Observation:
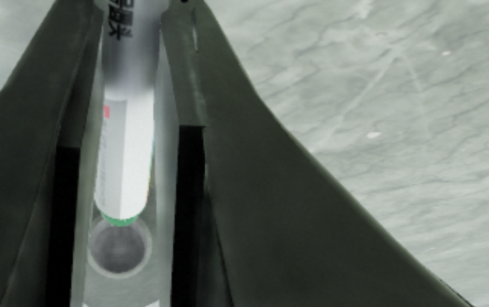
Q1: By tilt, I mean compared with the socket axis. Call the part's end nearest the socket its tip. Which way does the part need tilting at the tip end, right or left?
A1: Right

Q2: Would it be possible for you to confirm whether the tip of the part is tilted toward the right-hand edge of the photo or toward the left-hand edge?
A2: It is tilted toward the left-hand edge.

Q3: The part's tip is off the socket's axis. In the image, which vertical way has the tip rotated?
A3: Down

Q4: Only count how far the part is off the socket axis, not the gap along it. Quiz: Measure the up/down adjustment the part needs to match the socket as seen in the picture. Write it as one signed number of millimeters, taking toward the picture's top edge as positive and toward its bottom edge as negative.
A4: -7 mm

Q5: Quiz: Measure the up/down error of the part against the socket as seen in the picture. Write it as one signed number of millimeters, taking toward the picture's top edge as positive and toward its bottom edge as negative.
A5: +7 mm

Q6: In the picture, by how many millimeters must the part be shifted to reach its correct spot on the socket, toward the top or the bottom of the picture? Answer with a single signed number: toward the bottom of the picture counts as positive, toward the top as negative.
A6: +7 mm
